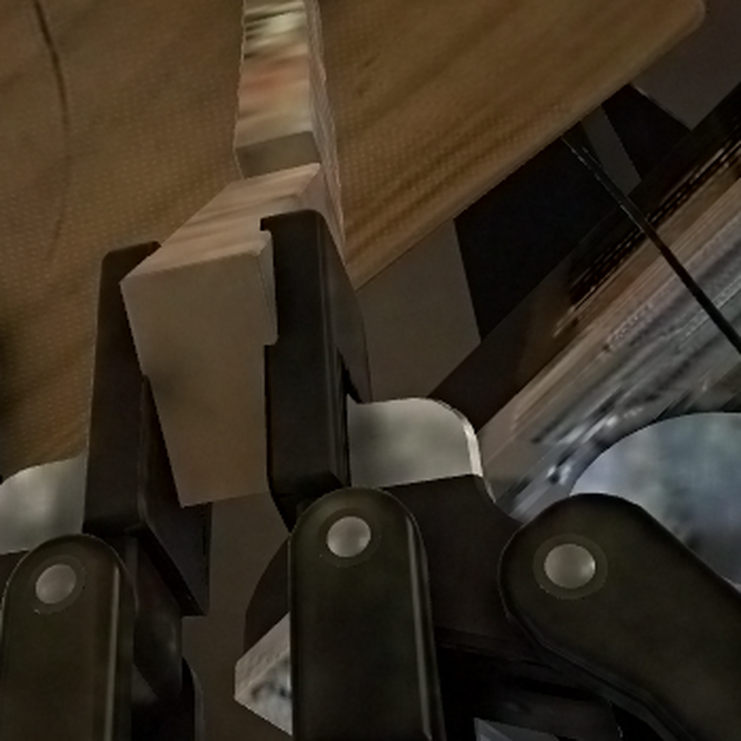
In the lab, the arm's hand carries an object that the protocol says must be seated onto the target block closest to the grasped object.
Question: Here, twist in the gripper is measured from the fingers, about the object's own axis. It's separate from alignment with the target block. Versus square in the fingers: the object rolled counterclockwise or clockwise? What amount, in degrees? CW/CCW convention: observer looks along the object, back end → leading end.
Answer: 0°
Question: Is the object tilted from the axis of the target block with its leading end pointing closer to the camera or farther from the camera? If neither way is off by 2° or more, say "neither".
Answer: farther
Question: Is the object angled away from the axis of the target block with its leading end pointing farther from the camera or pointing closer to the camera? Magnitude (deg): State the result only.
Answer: farther, 18°
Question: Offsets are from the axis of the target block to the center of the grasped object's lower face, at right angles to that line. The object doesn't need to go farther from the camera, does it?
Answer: Yes, it does.
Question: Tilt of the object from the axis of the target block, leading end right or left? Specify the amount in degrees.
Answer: right, 6°
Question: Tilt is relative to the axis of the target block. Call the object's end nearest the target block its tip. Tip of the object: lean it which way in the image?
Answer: Left
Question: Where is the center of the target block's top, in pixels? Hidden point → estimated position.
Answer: (289, 199)
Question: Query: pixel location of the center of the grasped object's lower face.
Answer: (292, 248)
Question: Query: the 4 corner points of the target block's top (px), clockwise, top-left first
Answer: (231, 148), (312, 128), (346, 249), (267, 267)
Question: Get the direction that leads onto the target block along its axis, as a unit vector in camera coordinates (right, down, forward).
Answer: [0.07, -0.37, 0.93]
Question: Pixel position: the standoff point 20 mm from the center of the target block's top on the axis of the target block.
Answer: (289, 250)
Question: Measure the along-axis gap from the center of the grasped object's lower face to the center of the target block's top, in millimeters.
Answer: 35 mm
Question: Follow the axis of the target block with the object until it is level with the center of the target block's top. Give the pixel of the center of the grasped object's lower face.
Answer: (292, 157)
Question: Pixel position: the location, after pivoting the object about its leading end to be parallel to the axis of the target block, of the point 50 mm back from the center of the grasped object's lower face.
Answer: (293, 438)
